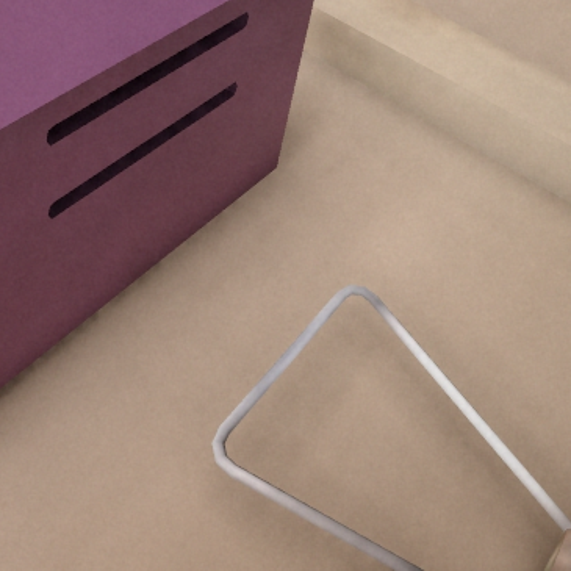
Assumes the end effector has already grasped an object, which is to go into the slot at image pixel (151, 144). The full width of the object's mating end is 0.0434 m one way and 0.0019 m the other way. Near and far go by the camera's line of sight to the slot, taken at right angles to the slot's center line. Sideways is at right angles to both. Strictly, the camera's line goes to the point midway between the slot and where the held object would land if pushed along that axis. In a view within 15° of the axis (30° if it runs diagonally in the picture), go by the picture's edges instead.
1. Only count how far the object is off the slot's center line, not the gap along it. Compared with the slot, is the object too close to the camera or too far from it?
Too far
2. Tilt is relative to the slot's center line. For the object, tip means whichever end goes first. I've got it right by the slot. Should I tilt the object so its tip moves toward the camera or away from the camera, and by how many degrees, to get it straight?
Tip away from the camera, 3°
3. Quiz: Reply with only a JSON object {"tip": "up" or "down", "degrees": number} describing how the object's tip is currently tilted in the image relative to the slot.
{"tip": "down", "degrees": 2}
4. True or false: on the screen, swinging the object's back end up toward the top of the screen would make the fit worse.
True
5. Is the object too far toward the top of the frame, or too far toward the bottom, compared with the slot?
Too far toward the bottom
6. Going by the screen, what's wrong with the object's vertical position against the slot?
It's low
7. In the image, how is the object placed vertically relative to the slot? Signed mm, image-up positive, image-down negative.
-14.2 mm
